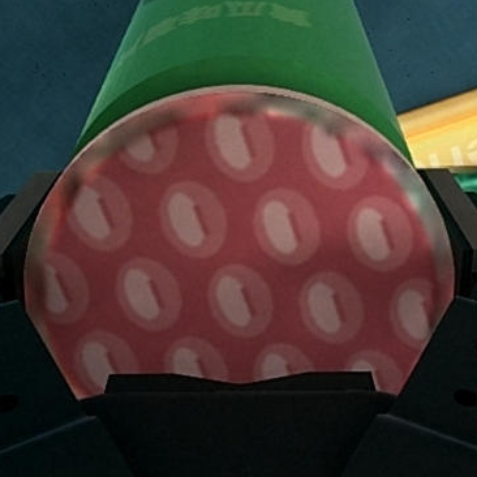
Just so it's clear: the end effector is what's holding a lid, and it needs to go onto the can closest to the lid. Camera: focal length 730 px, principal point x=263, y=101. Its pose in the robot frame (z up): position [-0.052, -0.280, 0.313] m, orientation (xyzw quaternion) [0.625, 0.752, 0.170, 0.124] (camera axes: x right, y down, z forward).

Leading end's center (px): x=241, y=288
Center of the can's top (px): x=242, y=223
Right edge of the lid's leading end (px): x=449, y=287
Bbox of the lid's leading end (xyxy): [31, 84, 449, 466]
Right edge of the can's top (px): x=422, y=223
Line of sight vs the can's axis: 34°
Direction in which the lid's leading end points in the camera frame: [-0.02, -0.24, 0.97]
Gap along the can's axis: 18.5 mm
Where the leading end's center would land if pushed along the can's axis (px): x=241, y=226

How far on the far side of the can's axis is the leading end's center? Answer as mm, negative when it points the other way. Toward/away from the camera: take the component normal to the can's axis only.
0.5

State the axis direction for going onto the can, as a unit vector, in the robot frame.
[0.00, 0.00, -1.00]

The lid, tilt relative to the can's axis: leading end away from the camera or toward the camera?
Away

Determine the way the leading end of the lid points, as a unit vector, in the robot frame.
[0.17, 0.04, -0.98]
